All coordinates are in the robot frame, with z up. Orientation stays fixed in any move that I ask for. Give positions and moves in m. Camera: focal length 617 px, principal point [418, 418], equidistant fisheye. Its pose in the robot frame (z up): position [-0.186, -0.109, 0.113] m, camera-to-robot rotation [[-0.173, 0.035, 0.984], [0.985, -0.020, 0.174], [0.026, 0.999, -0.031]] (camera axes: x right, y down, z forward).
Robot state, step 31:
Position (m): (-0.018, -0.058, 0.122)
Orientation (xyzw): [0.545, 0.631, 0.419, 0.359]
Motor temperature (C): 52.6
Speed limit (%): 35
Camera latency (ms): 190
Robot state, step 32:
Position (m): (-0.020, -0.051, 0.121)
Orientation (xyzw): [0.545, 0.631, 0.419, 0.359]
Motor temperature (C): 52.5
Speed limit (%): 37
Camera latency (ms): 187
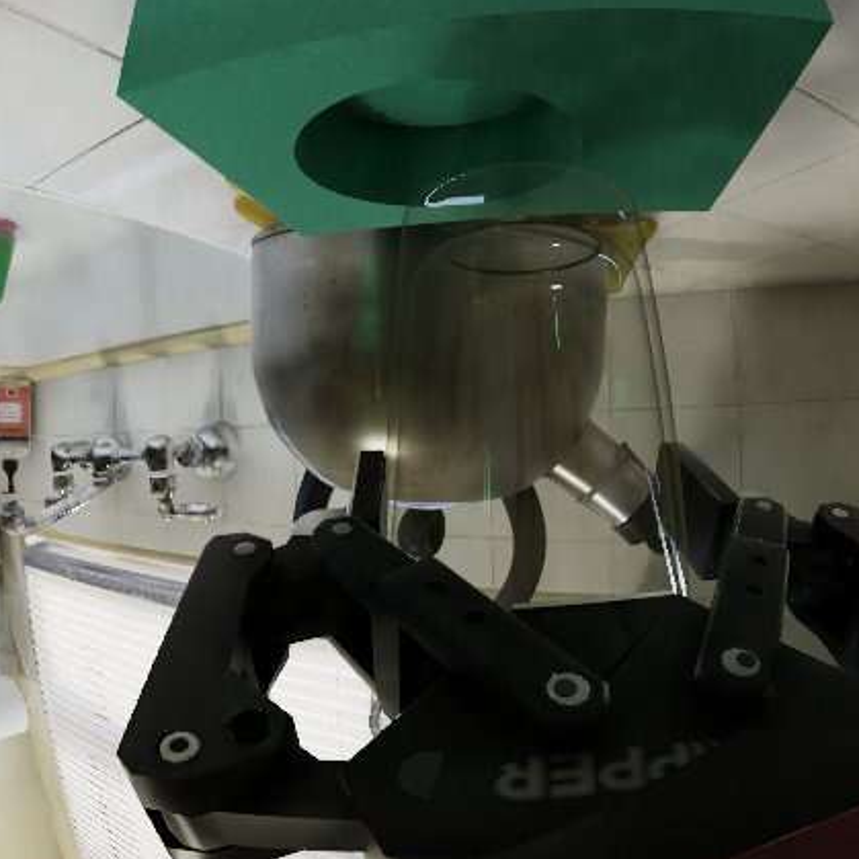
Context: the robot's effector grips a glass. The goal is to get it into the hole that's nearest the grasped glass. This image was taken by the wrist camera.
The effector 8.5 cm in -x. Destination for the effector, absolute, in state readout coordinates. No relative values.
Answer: (-0.105, -0.051, 0.121)

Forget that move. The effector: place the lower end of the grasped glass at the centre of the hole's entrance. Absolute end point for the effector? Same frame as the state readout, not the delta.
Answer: (-0.033, -0.076, 0.113)
